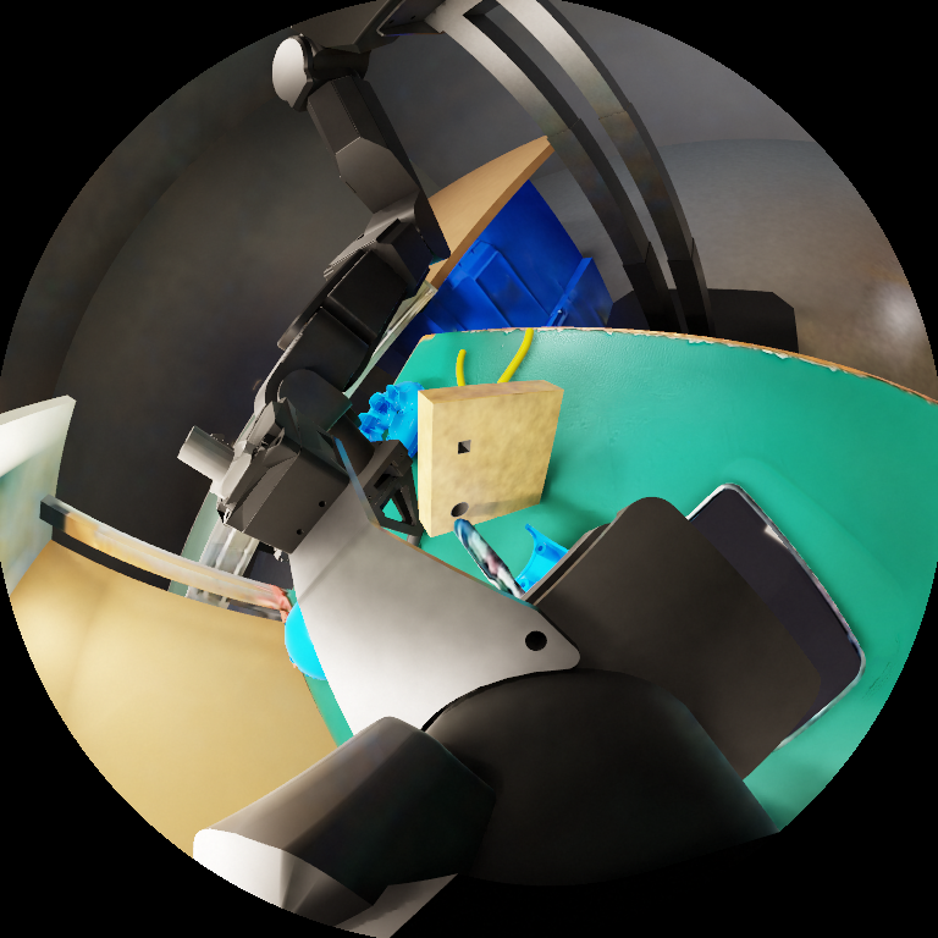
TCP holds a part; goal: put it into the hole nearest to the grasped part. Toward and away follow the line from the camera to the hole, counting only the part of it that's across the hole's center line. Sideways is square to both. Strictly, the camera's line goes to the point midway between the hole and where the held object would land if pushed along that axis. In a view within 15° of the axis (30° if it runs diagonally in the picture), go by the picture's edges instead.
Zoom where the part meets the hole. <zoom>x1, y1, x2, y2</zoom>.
<zoom>400, 470, 530, 600</zoom>
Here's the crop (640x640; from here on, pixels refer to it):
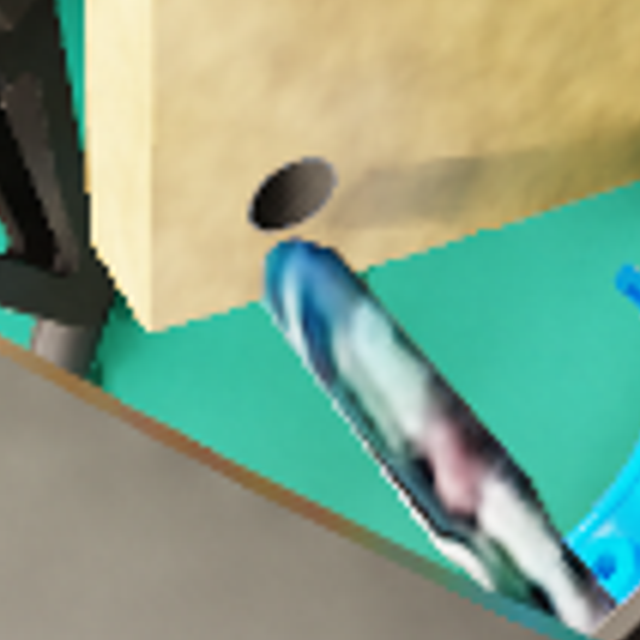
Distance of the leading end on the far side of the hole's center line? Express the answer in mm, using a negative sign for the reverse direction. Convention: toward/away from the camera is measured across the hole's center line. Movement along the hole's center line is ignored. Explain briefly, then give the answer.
Leading end at [282, 253], hole at [292, 195]
Gap along the axis ≈ 10.7 mm
Pushed straight in, it lands at [247, 206]
Its miss has a component of 18.3 px to the near side
Scale that way ≈ 4.92 px/mm
Offset = 18.3 / 4.92 = 3.7 mm
=> -3.7
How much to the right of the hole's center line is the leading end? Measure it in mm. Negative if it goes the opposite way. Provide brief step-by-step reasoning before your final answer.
Leading end at [282, 253], hole at [292, 195]
Gap along the axis ≈ 10.7 mm
Pushed straight in, it lands at [247, 206]
Its miss has a component of 42.2 px left
Scale that way ≈ 7.23 px/mm
Offset = 42.2 / 7.23 = 5.8 mm
=> -5.8
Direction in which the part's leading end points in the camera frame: [-0.48, -0.48, 0.73]
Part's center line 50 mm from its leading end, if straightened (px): [480, 517]
